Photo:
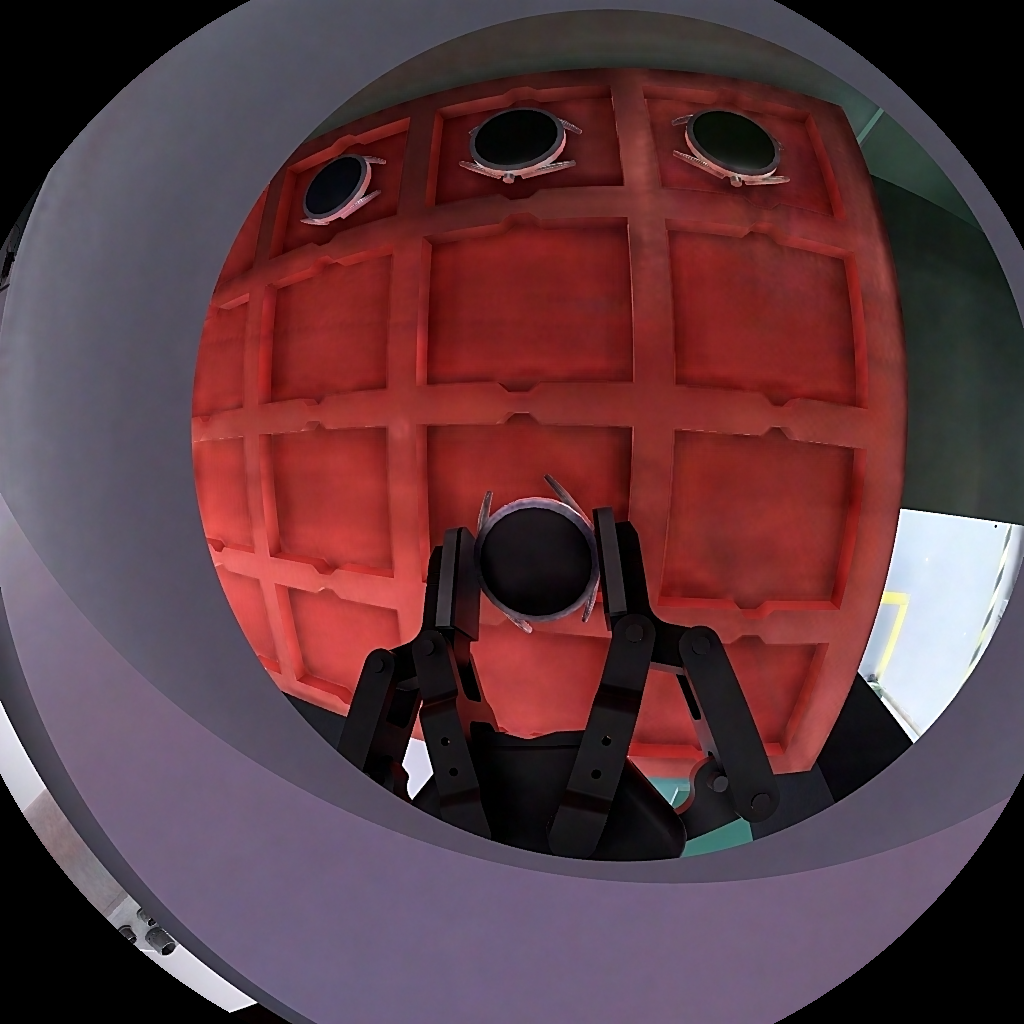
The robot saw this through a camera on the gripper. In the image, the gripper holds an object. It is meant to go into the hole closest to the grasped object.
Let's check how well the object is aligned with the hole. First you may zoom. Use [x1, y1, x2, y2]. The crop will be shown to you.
[310, 280, 810, 780]
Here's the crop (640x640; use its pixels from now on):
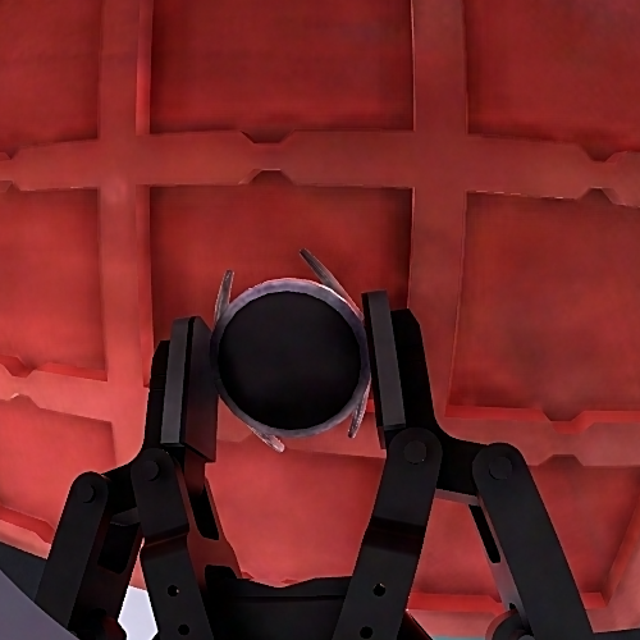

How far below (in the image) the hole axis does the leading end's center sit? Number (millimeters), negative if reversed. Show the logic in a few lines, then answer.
Leading end at [293, 353], hole at [265, 297]
Gap along the axis ≈ 13.8 mm
Pushed straight in, it lands at [300, 340]
Its miss has a component of 41.5 px toward the bottom of the picture
Scale that way ≈ 3.03 px/mm
Offset = 41.5 / 3.03 = 13.7 mm
Final answer: 13.7

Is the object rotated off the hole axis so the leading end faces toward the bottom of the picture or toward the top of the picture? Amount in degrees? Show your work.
Leading end at [293, 353]
10 mm back along its center line: [288, 362]
If it were straight, that would be at [286, 364]
The difference has a component of 2.0 px toward the top of the picture
At about 3.4 px/mm, that's 2.0 / 3.4 = 0.6 mm
Its back end leans asin(0.6 / 10) = 3° that way, so its leading end points toward the bottom of the picture
Final answer: 3 degrees down

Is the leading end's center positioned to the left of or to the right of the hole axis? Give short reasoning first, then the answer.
Leading end at [293, 353], hole at [265, 297]
Gap along the axis ≈ 13.8 mm
Pushed straight in, it lands at [300, 340]
Its miss has a component of 36.4 px right
Scale that way ≈ 3.06 px/mm
Offset = 36.4 / 3.06 = 11.9 mm
Final answer: Right

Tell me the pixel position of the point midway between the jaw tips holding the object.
[284, 333]

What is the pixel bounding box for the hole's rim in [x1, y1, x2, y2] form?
[135, 171, 416, 426]

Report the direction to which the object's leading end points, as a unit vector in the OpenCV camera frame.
[0.20, -0.14, 0.97]

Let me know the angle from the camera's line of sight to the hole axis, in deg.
18

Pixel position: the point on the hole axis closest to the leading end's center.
[254, 306]
